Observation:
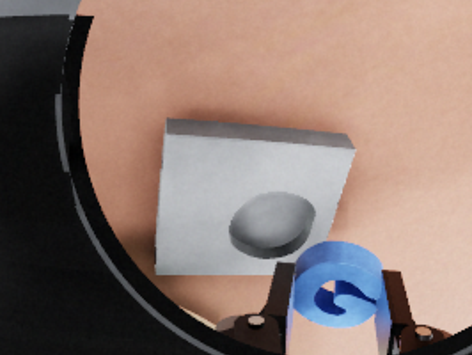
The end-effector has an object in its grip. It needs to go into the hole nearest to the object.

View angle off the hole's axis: 41 degrees

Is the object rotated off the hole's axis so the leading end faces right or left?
Right
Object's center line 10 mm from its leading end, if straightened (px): [345, 292]
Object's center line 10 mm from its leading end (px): [336, 292]
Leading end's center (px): [337, 273]
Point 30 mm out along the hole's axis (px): [289, 278]
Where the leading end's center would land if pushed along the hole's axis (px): [313, 214]

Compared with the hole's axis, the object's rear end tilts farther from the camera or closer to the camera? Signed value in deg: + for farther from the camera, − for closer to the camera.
-7

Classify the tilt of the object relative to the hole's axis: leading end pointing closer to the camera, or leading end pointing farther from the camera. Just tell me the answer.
Farther
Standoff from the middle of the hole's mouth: 34.7 mm
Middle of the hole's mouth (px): [272, 225]
